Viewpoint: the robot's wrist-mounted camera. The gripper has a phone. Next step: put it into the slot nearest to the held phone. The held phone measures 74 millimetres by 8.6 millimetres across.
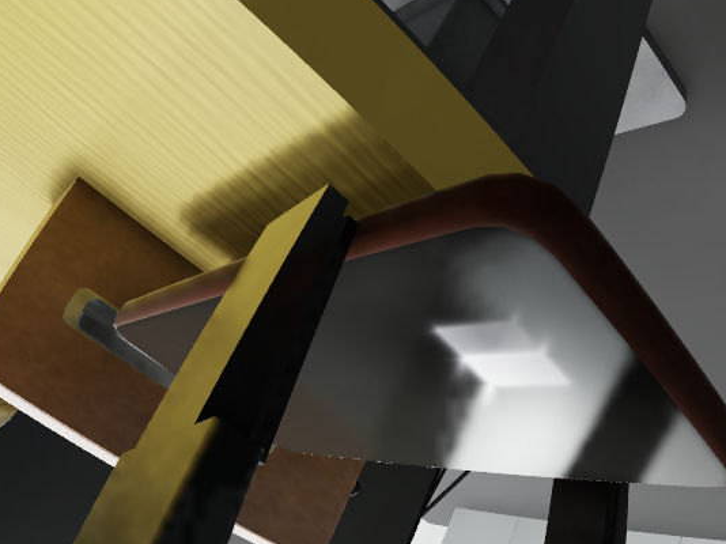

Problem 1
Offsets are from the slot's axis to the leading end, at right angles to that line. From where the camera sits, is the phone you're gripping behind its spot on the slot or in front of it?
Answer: Behind
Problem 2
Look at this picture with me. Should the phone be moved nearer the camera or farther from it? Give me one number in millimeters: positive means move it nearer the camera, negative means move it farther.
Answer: +3.3 mm
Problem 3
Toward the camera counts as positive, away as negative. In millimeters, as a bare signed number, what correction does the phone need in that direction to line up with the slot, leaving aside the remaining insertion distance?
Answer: 3.3
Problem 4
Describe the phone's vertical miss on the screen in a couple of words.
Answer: Too far down
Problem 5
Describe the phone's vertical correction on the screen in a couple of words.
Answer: Move it up
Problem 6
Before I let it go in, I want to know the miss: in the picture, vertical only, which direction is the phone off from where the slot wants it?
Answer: Down
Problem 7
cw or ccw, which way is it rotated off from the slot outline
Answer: cw
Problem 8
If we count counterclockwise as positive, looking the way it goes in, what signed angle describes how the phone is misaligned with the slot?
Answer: -2°
